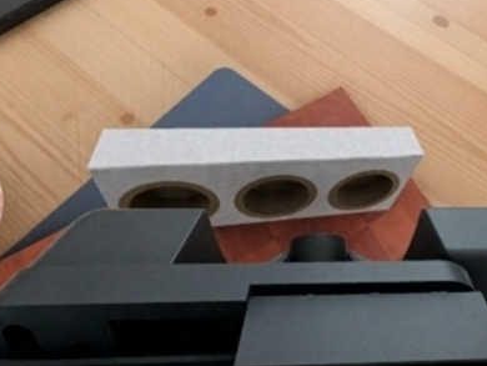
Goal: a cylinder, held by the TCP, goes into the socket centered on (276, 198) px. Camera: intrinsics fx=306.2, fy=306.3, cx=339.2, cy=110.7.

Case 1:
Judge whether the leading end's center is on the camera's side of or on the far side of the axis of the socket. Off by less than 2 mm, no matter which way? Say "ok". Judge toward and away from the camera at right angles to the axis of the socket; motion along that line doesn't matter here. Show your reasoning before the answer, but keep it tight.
Leading end at (318, 242), socket at (276, 198)
Gap along the axis ≈ 23.2 mm
Pushed straight in, it lands at (311, 200)
Its miss has a component of 8.2 px away from the camera
Scale that way ≈ 0.93 px/mm
Offset = 8.2 / 0.93 = 8.8 mm
So: far side
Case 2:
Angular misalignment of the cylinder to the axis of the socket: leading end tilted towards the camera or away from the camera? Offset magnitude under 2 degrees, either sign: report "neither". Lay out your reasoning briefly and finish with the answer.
If it were straight, the cylinder would be seen about 69° from end-on
It's seen about 74° from end-on
Its back end leans 74 - 69 = 5° away from the camera, so its leading end points towards the camera
So: towards
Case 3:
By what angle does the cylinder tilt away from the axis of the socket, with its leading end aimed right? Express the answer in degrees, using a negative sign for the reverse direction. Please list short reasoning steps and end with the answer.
Leading end at (318, 242)
10 mm back along its center line: (318, 263)
If it were straight, that would be at (322, 262)
The difference has a component of 3.7 px left
At about 2.09 px/mm, that's 3.7 / 2.09 = 1.8 mm
Its back end leans asin(1.8 / 10) = 10° that way, so its leading end points right
So: 10
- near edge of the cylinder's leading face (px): (318, 232)
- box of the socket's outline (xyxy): [242, 179, 309, 214]
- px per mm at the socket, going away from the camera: 1.0
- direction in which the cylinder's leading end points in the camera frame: [-0.03, -0.78, 0.63]
